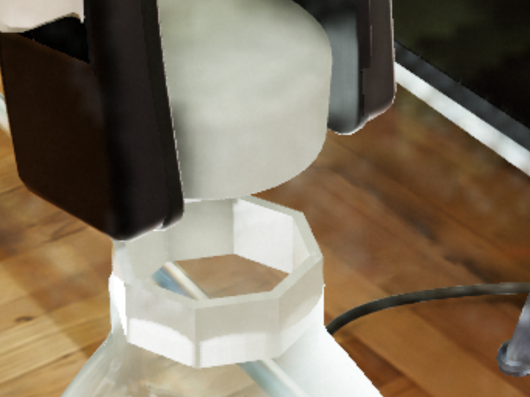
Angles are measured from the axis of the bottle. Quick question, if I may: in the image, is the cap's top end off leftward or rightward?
It is off 3° rightward.

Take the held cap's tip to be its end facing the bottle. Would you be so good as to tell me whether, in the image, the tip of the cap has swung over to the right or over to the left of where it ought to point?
It has swung 3° over to the left.

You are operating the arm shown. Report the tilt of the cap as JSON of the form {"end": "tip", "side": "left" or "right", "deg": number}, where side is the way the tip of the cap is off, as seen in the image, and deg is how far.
{"end": "tip", "side": "left", "deg": 3}

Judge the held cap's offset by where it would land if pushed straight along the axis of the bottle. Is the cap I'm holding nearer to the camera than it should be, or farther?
It's farther than it should be.

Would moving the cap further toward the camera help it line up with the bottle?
Yes

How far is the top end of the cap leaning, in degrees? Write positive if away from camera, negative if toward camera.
-4°

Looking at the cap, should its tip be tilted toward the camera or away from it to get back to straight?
toward

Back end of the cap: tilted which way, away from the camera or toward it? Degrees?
Toward the camera, 4°

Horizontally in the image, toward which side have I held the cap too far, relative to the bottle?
The left.

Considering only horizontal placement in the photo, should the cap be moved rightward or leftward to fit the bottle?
It should be moved rightward.
